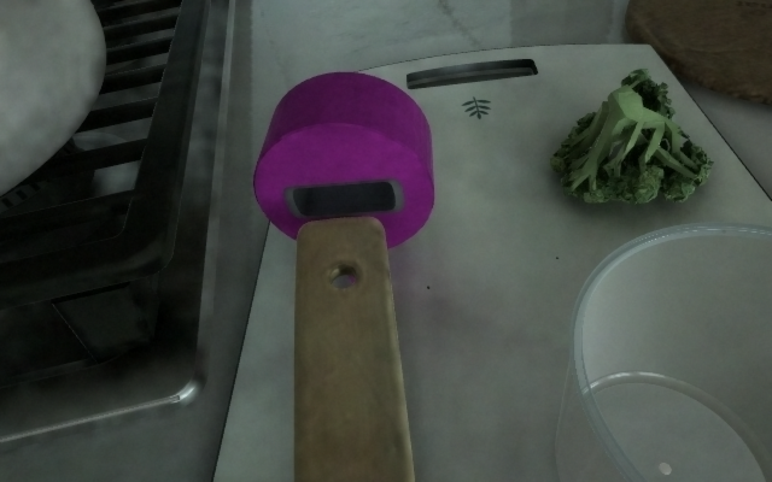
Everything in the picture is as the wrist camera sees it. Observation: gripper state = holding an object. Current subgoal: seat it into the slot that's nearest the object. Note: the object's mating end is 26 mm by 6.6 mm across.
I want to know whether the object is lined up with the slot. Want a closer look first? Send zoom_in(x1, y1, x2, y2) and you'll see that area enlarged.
zoom_in(170, 72, 580, 482)
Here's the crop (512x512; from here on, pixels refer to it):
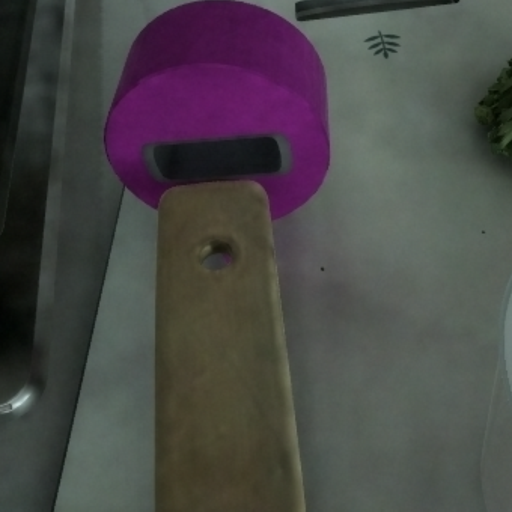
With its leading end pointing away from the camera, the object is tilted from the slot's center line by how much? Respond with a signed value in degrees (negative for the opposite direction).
-6
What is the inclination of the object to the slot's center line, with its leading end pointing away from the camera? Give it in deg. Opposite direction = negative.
-6
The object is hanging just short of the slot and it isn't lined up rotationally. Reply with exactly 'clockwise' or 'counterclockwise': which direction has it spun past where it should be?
clockwise
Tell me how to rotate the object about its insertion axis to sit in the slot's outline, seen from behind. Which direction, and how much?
Counterclockwise, 7 degrees
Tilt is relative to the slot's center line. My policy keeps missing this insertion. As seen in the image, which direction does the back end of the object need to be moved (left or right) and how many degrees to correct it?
Left, 8 degrees
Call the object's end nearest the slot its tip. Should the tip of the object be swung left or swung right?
It should be swung right.
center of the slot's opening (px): (217, 159)
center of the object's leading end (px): (213, 186)
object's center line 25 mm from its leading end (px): (217, 281)
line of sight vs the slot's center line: 45°
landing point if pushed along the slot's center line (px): (216, 159)
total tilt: 10°
